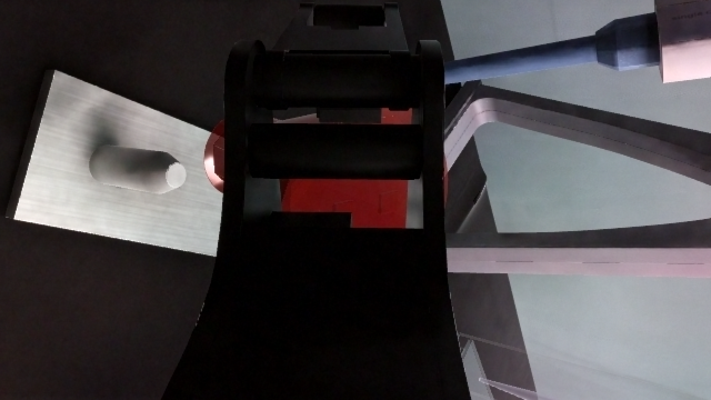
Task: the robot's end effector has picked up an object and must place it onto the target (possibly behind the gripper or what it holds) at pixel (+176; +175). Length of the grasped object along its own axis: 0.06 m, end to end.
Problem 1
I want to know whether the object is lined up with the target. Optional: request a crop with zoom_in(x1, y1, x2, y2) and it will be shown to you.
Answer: zoom_in(130, 70, 310, 250)
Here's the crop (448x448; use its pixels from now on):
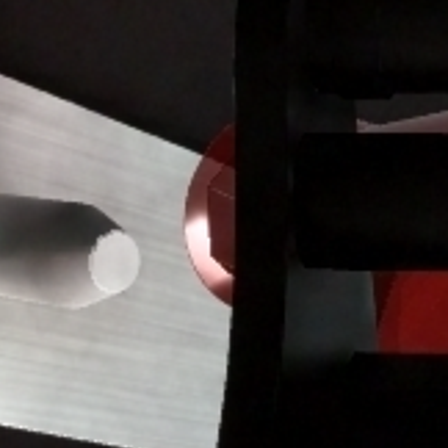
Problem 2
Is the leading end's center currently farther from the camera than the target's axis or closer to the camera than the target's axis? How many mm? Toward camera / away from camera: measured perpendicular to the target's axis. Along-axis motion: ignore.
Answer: farther, 3.7 mm
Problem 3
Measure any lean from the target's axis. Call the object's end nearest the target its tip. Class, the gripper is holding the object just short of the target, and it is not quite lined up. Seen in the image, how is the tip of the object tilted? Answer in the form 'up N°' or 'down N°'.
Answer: up 10°
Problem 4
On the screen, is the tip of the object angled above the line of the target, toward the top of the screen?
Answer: Yes
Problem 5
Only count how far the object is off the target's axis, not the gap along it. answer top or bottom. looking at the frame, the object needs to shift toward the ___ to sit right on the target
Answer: bottom
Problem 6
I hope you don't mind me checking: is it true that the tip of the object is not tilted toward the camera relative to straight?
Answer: Yes
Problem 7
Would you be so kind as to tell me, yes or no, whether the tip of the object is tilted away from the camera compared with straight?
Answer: Yes
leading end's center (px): (283, 210)
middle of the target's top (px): (116, 261)
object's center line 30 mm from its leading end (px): (423, 271)
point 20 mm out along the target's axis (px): (223, 278)
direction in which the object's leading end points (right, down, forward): [-0.63, -0.27, 0.73]
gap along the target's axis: 24.9 mm
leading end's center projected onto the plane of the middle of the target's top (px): (148, 195)
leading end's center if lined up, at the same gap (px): (251, 282)
